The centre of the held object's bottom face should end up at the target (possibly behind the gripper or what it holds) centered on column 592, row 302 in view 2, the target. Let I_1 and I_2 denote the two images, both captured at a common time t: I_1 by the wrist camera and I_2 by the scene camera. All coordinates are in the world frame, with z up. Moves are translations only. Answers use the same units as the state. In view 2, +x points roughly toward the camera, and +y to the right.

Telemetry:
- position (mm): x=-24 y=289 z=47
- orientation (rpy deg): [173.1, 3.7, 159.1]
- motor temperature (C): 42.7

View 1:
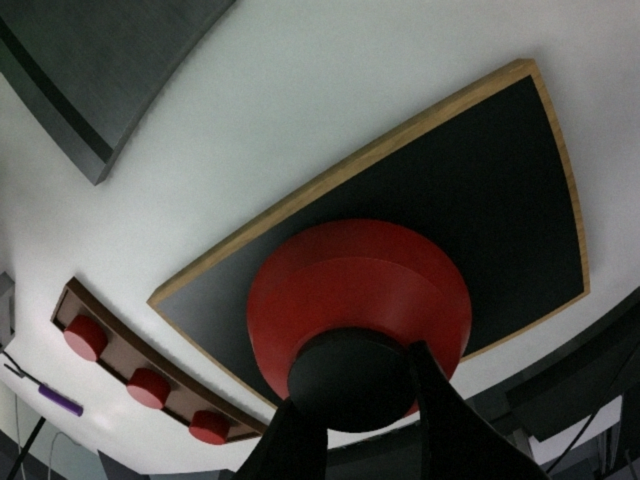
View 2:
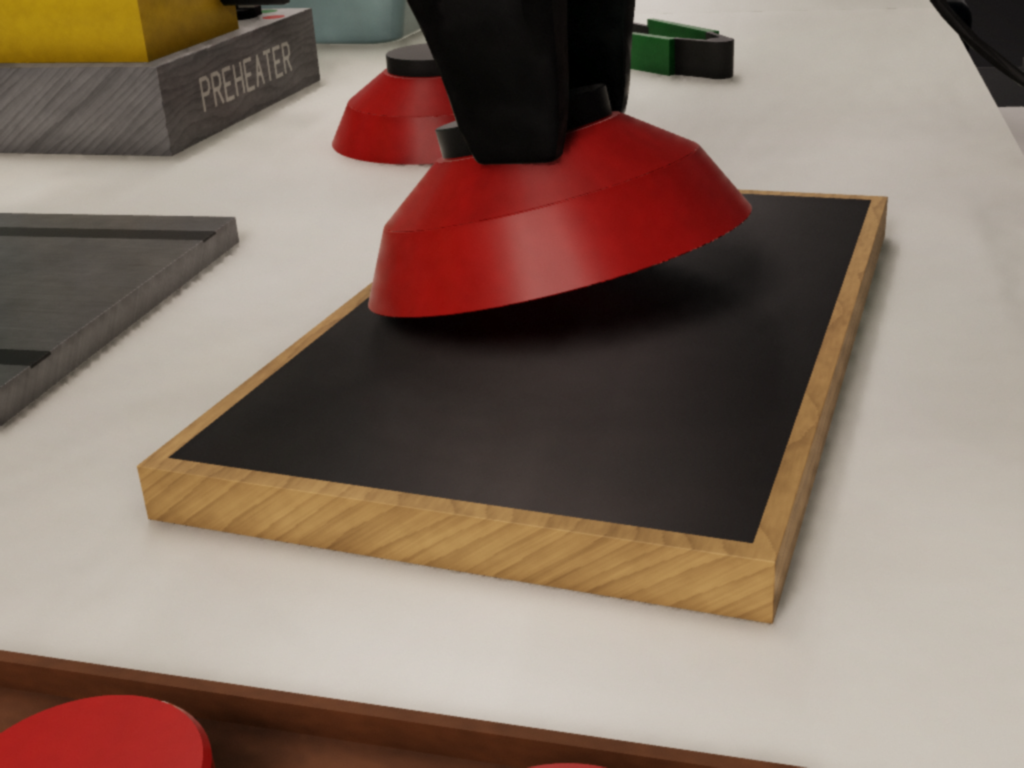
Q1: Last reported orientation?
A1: [173.1, 3.7, 159.1]
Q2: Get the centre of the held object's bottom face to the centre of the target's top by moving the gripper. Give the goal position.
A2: x=-30 y=298 z=30
